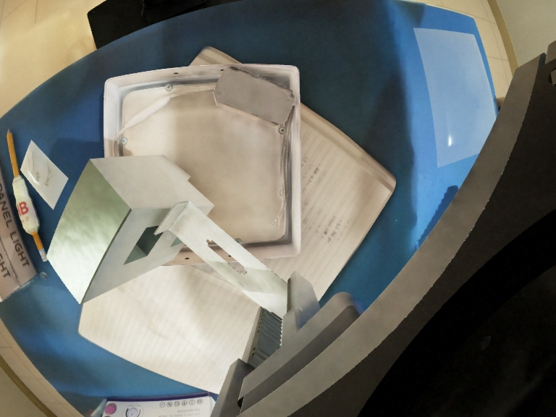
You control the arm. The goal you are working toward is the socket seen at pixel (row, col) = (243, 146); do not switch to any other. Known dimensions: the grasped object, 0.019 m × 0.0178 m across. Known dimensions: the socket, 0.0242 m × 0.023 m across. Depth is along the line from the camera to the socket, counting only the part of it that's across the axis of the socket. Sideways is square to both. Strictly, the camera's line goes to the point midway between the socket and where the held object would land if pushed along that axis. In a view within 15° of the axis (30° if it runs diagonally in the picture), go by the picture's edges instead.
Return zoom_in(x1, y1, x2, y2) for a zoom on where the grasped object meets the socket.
zoom_in(100, 160, 290, 350)
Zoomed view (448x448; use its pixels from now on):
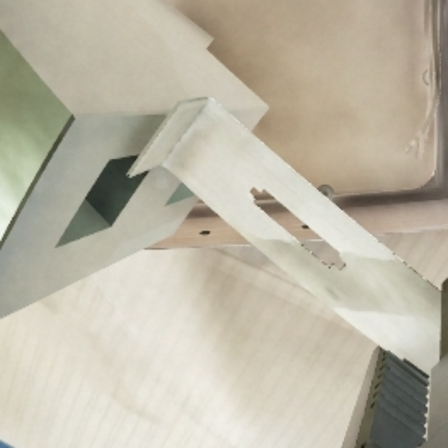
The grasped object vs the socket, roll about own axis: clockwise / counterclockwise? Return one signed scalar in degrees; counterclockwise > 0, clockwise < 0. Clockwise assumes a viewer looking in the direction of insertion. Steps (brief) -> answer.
Across its leading end, its midline runs from (144, 167) to (195, 98)
Matched to the socket, that would run from (144, 168) to (195, 98)
So it's rolled about 1° counterclockwise
So: 1
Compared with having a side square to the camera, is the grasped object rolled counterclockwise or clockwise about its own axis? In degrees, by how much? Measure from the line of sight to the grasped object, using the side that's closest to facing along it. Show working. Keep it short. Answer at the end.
Across its leading end, its midline runs from (144, 167) to (195, 98)
Square to the camera, that would run from (139, 168) to (199, 99)
So it's rolled about 21° counterclockwise
So: 21° counterclockwise
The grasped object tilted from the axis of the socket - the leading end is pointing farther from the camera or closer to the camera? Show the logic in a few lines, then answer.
If it were straight, the grasped object would be seen about 72° from end-on
It's seen about 76° from end-on
Its back end leans 76 - 72 = 4° farther from the camera, so its leading end points closer to the camera
So: closer
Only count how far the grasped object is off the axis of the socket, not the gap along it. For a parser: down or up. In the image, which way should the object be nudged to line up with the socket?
down
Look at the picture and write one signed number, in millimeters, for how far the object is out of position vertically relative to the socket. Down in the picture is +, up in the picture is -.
-18.4 mm
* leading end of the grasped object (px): (169, 133)
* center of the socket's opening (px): (110, 197)
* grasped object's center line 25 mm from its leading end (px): (259, 215)
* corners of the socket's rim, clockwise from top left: (109, 159), (164, 150), (111, 226), (54, 248)
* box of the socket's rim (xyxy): [54, 150, 164, 248]
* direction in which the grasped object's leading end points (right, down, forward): [-0.76, -0.65, -0.06]
